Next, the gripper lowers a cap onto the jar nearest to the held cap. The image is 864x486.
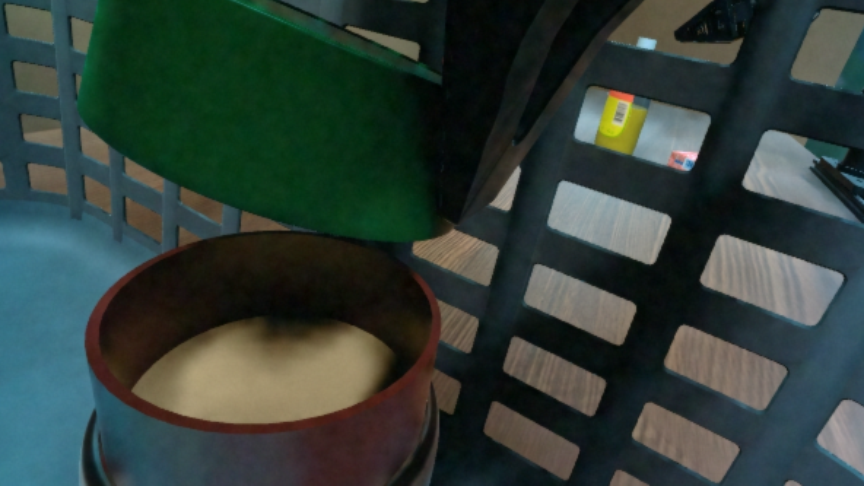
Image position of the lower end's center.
[295, 153]
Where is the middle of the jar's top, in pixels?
[283, 303]
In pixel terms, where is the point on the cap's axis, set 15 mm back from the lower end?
[320, 78]
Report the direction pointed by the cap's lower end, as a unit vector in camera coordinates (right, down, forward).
[-0.40, 0.87, 0.29]
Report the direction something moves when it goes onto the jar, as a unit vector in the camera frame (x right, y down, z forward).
[-0.17, 0.89, 0.41]
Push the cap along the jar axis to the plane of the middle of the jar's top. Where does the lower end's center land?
[291, 262]
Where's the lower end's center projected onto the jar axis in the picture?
[287, 182]
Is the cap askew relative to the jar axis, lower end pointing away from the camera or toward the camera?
Toward
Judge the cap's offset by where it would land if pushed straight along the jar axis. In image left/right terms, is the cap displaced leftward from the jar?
No
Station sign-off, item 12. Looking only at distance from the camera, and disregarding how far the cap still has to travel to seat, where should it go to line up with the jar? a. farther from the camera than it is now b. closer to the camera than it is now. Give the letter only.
b
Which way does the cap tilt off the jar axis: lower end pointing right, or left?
Left
